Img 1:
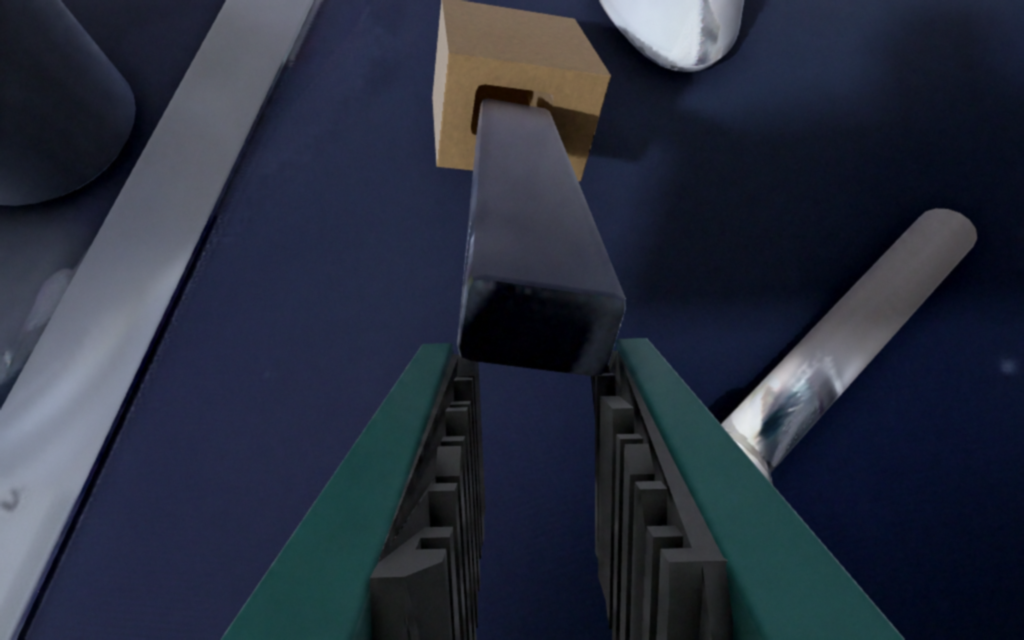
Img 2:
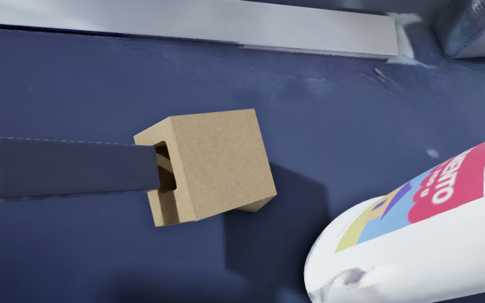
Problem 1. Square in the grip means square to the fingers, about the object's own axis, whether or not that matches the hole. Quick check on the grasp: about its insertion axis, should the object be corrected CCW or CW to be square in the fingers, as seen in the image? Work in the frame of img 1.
CCW

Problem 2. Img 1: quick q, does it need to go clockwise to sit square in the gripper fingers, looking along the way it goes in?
no

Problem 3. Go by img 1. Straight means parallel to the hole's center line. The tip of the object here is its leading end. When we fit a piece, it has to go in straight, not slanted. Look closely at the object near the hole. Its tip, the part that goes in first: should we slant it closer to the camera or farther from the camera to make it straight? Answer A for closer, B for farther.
A

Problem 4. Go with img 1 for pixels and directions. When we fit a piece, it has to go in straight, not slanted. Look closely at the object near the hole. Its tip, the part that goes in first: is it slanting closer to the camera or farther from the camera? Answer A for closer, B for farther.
B

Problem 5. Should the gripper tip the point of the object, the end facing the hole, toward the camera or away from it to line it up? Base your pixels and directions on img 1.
Toward the camera

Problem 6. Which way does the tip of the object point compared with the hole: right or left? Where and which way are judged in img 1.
Right

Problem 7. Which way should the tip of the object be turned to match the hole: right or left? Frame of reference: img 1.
Left

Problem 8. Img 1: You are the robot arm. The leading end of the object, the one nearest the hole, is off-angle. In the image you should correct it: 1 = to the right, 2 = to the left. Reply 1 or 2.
2
